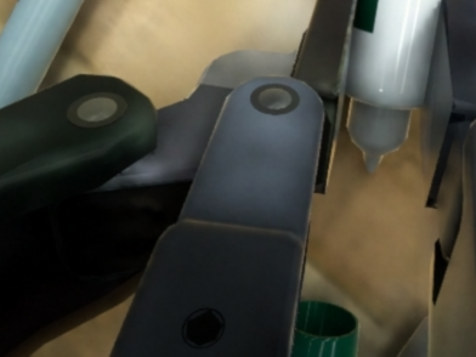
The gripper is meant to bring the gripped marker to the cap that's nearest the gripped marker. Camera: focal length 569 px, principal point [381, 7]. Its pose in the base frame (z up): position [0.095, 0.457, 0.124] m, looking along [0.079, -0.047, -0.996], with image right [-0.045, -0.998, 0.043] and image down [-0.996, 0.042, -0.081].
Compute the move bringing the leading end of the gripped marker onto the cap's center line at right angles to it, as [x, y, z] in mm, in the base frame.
[1.0, 4.4, -1.0]
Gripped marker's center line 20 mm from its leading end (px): [388, 72]
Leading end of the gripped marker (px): [370, 171]
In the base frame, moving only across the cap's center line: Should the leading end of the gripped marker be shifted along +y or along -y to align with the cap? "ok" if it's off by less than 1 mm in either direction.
+y
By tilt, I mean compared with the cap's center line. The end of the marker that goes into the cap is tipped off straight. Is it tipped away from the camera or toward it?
away
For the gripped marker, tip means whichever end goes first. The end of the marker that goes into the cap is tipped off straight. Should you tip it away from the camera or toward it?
toward
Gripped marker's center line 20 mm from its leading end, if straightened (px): [388, 69]
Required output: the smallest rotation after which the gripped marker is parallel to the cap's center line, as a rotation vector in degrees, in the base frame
[3, 12, 0]
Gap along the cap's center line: 29.0 mm
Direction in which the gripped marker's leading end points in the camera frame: [-0.18, 0.98, 0.13]
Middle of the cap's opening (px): [320, 318]
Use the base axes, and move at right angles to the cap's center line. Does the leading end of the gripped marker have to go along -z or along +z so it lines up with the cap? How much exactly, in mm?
1.0 mm -z
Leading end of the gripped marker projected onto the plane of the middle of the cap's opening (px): [343, 324]
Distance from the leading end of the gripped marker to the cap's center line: 4.6 mm
